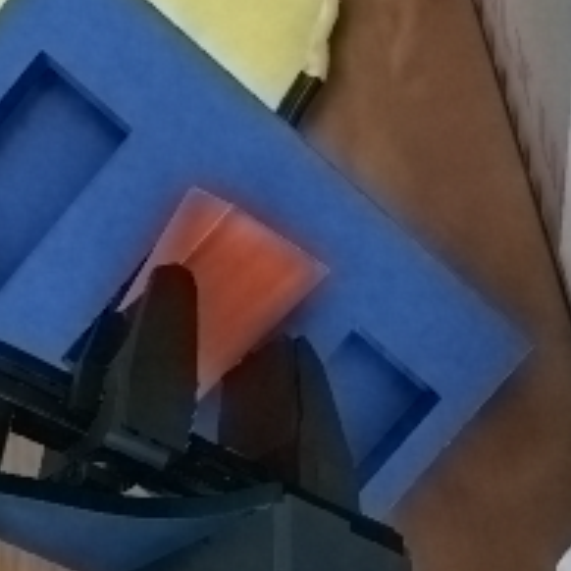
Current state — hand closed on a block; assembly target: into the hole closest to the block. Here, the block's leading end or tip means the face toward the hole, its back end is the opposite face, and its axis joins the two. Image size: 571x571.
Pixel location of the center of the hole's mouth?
(173, 313)
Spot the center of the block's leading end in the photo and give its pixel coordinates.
(176, 314)
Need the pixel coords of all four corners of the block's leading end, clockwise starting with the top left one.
(190, 184), (281, 243), (163, 429), (70, 386)
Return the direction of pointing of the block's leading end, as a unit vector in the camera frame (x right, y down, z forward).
[-0.28, -0.36, 0.89]
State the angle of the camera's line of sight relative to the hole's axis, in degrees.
2 degrees
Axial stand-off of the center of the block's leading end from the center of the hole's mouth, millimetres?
Unclear when looking along the axis: roughly 0 to 19 mm. A side view would help.
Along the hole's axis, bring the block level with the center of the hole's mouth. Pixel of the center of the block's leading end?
(175, 313)
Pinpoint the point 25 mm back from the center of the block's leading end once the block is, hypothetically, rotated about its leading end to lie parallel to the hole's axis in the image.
(180, 317)
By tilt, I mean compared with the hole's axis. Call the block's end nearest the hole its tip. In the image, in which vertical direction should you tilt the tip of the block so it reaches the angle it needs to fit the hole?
Down
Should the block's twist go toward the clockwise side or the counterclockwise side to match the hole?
clockwise
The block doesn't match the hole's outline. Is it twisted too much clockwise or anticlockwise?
anticlockwise
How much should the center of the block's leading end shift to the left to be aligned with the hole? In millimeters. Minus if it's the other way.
+0.3
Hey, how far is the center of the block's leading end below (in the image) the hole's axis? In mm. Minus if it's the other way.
-0.1
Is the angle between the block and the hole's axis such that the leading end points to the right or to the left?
Left
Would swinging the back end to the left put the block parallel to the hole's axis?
Yes
